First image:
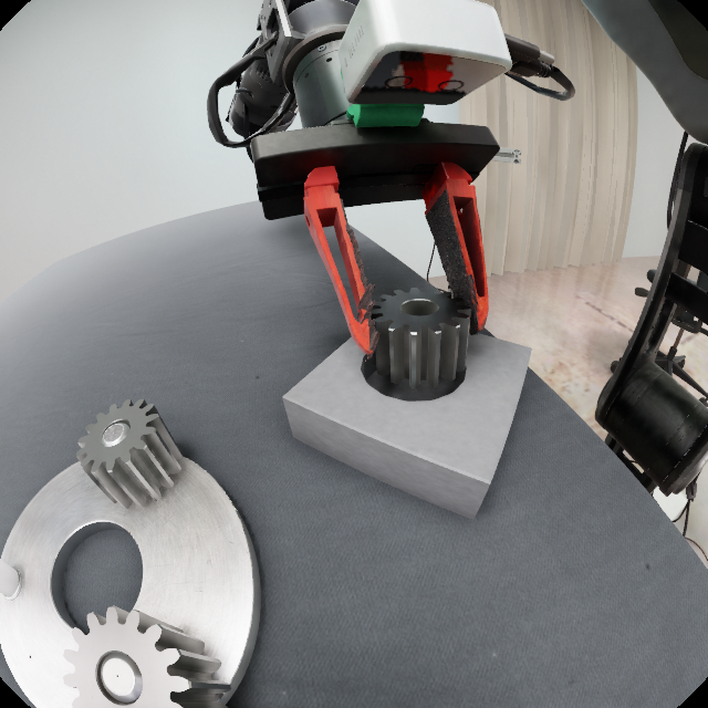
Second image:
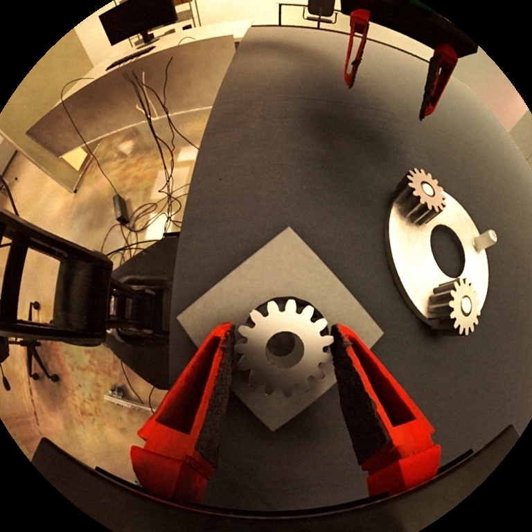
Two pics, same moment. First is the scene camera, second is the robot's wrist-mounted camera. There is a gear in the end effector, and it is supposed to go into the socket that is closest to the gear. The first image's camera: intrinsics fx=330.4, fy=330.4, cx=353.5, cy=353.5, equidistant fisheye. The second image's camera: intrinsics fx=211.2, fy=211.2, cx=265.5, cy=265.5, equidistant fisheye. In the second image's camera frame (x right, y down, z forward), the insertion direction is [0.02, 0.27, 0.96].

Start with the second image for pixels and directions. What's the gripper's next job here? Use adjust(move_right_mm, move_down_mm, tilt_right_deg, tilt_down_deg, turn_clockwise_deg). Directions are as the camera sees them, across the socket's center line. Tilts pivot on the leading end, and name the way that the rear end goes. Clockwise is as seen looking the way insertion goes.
adjust(3.2, -1.4, -1, -2, 0)
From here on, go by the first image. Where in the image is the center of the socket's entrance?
(413, 365)
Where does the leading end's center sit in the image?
(419, 358)
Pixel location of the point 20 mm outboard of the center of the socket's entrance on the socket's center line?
(415, 325)
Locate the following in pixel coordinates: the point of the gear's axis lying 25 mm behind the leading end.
(419, 307)
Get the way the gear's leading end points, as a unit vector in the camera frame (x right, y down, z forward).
[0.10, 0.83, 0.55]
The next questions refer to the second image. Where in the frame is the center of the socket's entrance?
(286, 339)
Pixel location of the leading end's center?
(280, 342)
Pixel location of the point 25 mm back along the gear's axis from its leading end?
(285, 349)
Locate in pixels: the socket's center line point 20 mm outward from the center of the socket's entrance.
(289, 343)
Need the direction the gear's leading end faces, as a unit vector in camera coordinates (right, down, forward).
[0.00, 0.24, 0.97]
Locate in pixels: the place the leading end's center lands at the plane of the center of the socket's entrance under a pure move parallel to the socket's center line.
(280, 342)
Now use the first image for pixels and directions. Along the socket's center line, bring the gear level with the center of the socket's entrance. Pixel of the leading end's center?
(418, 361)
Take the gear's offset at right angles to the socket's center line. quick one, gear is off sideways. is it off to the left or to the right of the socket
to the right
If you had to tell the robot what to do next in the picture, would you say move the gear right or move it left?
I'd say move it left.
